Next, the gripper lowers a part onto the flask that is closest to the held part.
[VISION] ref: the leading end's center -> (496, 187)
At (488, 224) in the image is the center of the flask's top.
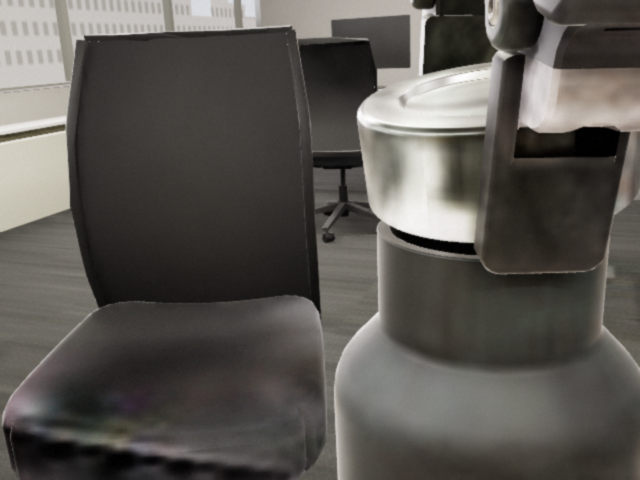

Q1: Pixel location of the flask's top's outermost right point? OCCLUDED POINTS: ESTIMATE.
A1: (609, 227)
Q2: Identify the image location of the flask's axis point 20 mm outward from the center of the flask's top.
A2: (491, 132)
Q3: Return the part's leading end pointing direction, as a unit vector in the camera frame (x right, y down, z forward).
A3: [0.16, 0.90, 0.41]
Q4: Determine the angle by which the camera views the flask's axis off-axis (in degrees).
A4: 75
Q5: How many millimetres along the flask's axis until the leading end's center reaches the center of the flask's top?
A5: 7.5 mm
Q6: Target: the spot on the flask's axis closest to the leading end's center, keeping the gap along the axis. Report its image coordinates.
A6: (489, 190)
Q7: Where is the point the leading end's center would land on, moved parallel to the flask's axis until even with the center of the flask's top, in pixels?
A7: (495, 220)
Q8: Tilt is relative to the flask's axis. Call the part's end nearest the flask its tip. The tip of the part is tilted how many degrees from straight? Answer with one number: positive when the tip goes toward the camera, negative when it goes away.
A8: -10°
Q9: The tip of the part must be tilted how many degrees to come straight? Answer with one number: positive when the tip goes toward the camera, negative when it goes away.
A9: +10°
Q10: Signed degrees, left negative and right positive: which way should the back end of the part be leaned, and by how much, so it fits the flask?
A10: +4°
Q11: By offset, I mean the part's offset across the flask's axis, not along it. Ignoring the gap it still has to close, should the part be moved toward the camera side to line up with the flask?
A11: Yes
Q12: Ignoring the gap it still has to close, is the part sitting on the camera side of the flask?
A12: No
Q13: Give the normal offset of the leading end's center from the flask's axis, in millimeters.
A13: 4.2
